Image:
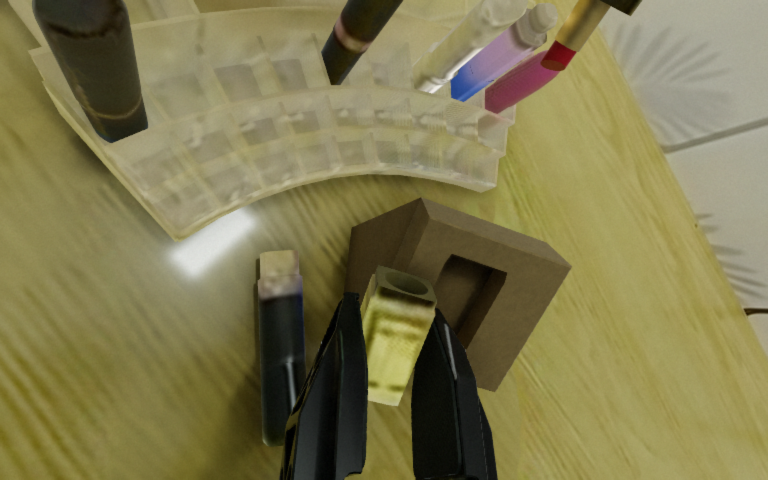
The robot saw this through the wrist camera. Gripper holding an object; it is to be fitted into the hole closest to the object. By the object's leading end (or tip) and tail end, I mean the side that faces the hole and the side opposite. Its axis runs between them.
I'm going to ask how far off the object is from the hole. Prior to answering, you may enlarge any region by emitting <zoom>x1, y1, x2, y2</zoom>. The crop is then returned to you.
<zoom>190, 50, 620, 480</zoom>
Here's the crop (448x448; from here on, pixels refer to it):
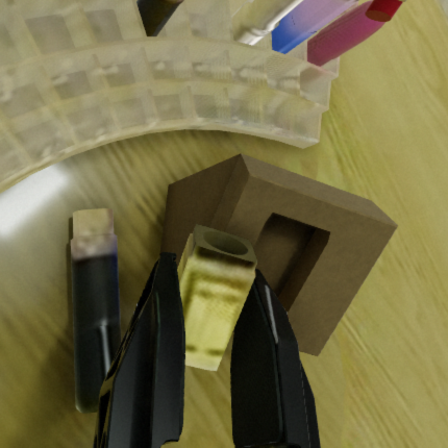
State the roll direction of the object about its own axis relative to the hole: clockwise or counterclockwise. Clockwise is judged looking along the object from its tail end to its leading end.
Counterclockwise
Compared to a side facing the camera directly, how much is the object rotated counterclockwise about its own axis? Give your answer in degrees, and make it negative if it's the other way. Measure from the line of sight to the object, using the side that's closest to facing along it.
-24
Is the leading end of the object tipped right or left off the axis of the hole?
Left
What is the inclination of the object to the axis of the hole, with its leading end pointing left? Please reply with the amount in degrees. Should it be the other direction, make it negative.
2
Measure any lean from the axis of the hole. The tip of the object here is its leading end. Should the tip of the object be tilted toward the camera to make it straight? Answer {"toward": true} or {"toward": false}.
{"toward": true}
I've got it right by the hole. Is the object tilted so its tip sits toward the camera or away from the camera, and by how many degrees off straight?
Tip away from the camera, 5°
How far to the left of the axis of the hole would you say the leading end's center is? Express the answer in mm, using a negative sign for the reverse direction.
26.5
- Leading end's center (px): (204, 280)
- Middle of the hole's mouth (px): (277, 271)
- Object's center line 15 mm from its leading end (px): (206, 303)
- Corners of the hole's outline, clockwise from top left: (270, 211), (333, 232), (282, 324), (224, 307)
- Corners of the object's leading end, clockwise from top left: (193, 222), (251, 239), (213, 334), (159, 319)
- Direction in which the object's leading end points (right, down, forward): [-0.05, -0.29, 0.96]
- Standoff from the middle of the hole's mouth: 4.2 mm
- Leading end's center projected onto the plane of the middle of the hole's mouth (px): (203, 274)
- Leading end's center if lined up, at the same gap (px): (279, 277)
